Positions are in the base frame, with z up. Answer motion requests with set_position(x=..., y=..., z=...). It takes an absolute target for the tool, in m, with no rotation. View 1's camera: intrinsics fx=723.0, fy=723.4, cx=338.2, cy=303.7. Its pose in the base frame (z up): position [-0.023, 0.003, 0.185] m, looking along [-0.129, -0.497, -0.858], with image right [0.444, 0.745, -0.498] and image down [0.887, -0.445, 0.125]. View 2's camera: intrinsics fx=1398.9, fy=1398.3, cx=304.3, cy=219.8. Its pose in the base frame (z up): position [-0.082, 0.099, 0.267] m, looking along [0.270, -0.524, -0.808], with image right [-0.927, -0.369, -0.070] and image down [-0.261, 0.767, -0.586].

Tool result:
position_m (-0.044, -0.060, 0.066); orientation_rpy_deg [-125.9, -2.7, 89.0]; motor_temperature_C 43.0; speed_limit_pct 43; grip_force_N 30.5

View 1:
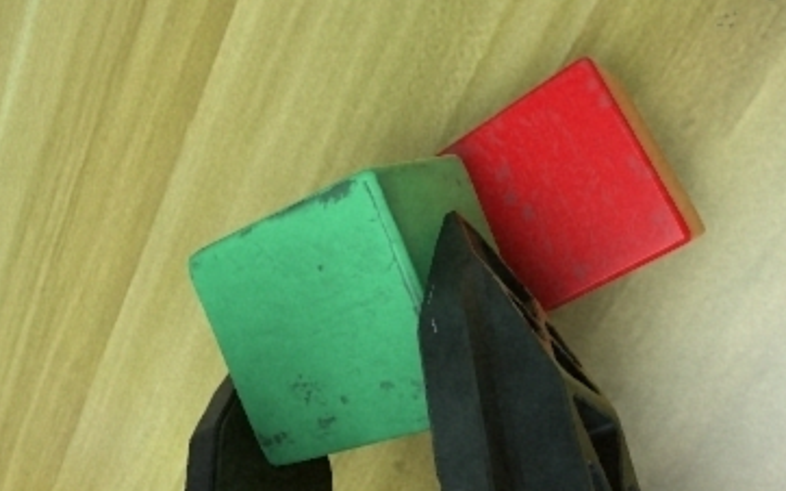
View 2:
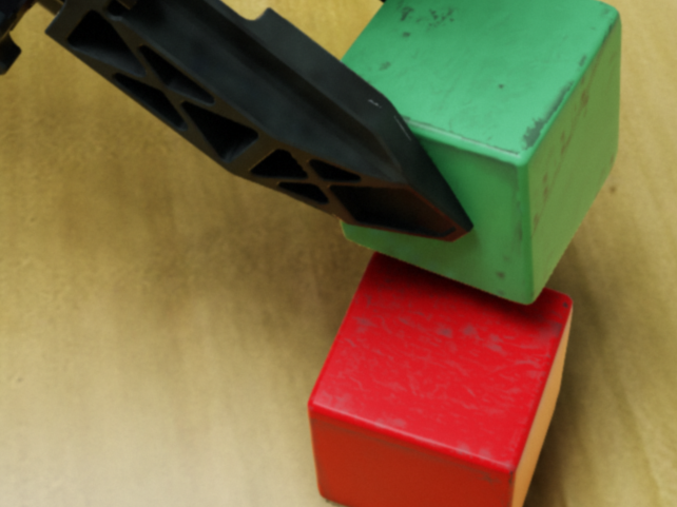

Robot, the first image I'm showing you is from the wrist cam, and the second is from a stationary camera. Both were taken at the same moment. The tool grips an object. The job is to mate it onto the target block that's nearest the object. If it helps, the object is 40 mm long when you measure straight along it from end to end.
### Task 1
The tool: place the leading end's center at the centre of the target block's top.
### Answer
set_position(x=-0.046, y=-0.031, z=0.058)
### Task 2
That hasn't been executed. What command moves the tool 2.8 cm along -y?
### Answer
set_position(x=-0.044, y=-0.088, z=0.066)
